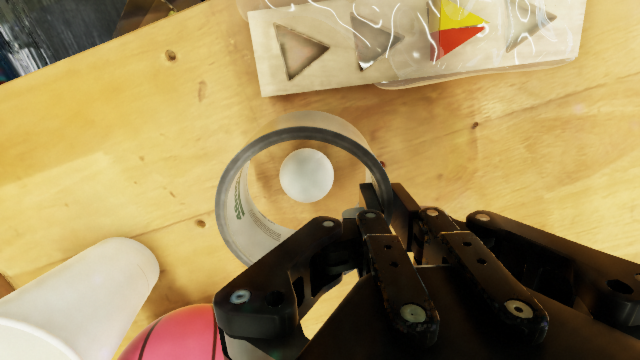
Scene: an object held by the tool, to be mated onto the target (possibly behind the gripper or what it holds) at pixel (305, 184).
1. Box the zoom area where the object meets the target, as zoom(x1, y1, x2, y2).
zoom(180, 70, 410, 300)
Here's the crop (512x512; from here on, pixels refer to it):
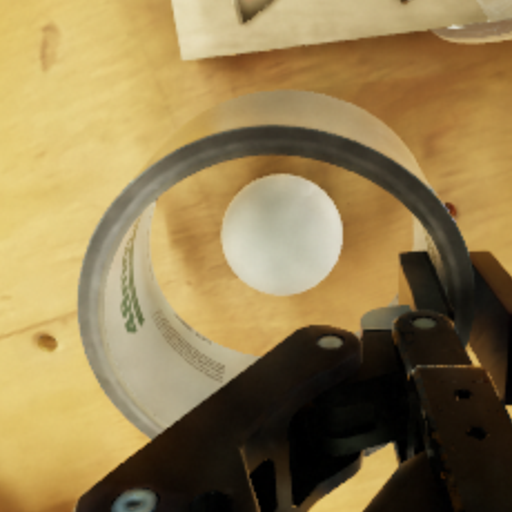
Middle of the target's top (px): (279, 255)
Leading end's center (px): (279, 241)
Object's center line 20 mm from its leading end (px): (276, 268)
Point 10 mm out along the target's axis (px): (278, 267)
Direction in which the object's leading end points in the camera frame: [0.00, -0.37, 0.93]
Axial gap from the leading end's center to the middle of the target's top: 0.0026 m
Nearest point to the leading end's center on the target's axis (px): (279, 258)
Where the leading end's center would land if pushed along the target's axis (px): (280, 238)
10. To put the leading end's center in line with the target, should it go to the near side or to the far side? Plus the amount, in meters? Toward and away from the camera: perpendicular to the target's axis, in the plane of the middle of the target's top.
0.0052 m to the far side
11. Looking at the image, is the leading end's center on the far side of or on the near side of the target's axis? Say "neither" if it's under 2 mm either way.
Near side
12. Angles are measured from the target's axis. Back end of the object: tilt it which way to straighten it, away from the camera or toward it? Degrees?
Toward the camera, 2°
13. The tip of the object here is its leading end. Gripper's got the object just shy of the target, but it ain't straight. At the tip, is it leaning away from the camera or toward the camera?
Toward
